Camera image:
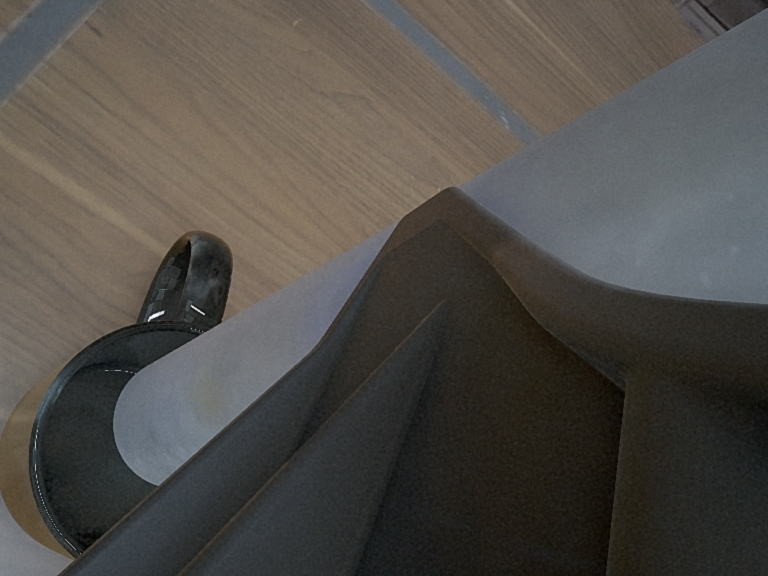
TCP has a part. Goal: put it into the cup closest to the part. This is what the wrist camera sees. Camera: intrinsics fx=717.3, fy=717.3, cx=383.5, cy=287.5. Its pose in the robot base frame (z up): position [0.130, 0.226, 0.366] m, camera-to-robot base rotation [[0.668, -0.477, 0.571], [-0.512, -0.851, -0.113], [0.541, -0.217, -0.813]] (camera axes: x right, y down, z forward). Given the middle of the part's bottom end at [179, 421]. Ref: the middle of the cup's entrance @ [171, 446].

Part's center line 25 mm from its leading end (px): [204, 414]
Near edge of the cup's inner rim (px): [40, 469]
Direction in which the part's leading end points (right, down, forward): [-0.55, 0.25, 0.80]
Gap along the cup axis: 4.8 mm
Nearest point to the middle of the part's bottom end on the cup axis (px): [175, 445]
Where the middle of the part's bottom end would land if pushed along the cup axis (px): [175, 422]
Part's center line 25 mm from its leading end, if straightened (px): [203, 416]

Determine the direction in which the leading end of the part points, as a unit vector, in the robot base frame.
[-0.03, -0.02, -1.00]

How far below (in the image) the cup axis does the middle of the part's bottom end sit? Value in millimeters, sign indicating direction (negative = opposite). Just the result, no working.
-7.9

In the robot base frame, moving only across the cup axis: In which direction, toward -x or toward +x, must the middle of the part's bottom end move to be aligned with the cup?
-x

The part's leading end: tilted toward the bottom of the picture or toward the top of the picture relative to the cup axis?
Down

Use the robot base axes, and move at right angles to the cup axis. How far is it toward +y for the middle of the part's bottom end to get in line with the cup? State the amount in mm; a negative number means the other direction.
-6.1

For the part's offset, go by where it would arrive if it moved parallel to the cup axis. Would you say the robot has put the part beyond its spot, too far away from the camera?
Yes

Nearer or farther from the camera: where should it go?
nearer

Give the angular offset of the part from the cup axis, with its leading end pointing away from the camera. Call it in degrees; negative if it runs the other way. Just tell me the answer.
-1.0

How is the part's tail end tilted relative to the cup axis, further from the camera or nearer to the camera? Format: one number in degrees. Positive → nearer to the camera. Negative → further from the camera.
-1.0
